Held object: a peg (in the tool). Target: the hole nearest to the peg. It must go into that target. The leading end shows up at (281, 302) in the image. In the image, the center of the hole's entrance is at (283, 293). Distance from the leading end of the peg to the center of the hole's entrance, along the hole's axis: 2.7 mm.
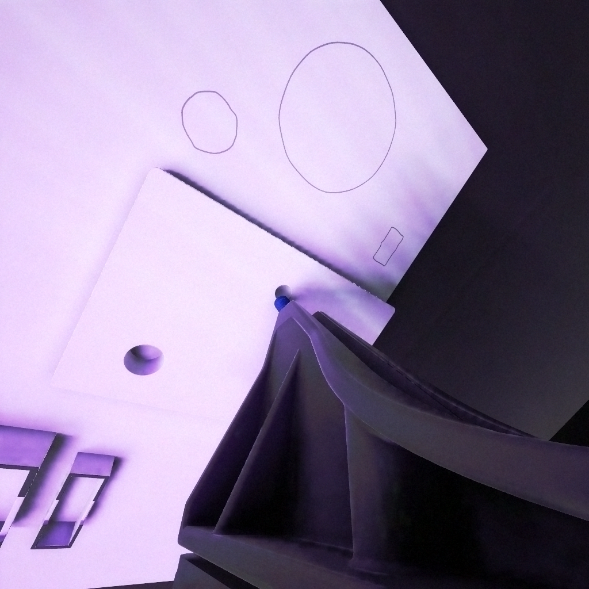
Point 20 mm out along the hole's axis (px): (296, 308)
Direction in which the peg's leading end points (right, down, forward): [-0.35, -0.37, 0.86]
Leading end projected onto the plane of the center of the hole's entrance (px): (279, 300)
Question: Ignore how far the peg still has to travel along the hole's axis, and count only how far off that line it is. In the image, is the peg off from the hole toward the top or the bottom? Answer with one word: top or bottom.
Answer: bottom
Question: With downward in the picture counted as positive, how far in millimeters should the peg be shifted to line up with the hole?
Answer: -3.8 mm
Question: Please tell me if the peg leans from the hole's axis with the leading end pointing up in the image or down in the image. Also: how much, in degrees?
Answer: Hard to tell from this view: probably between 5.0° up and 24.0° down. I'd look again from closer, or from another side.
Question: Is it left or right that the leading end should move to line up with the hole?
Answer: Right
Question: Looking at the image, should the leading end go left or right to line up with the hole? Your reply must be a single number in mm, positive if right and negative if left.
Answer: 2.0
